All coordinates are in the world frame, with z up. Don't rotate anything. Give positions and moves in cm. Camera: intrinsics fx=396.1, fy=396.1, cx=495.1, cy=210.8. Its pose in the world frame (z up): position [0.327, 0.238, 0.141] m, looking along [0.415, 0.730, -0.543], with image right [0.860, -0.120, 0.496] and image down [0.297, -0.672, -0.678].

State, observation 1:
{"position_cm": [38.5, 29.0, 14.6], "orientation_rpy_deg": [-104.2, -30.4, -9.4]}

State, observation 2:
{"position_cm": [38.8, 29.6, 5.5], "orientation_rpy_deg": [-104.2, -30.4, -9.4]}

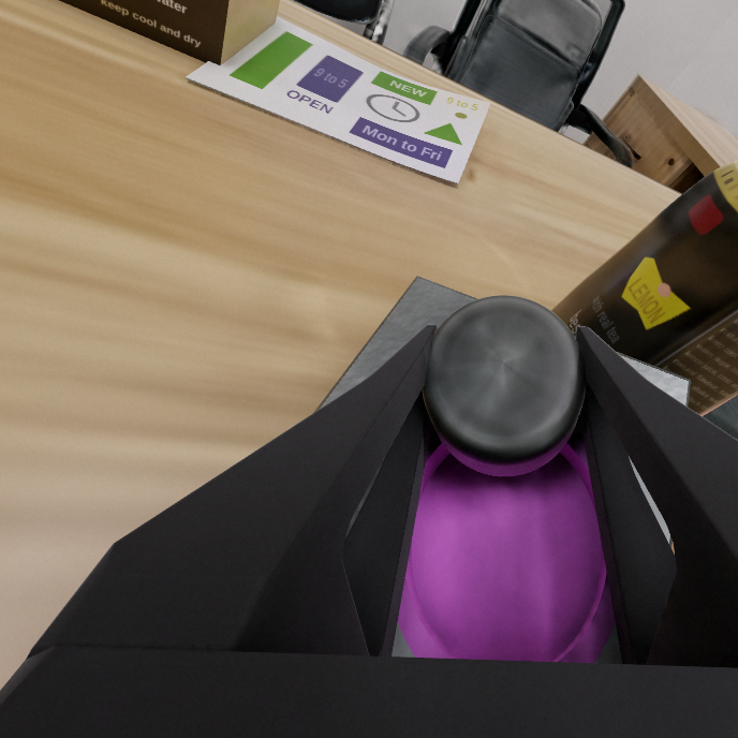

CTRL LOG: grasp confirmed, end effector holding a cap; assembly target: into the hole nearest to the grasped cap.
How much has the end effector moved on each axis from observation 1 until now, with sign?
[0.3, 0.6, -9.1]
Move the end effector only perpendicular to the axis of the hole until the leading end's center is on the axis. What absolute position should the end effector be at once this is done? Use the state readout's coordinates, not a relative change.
[38.5, 26.7, 5.3]
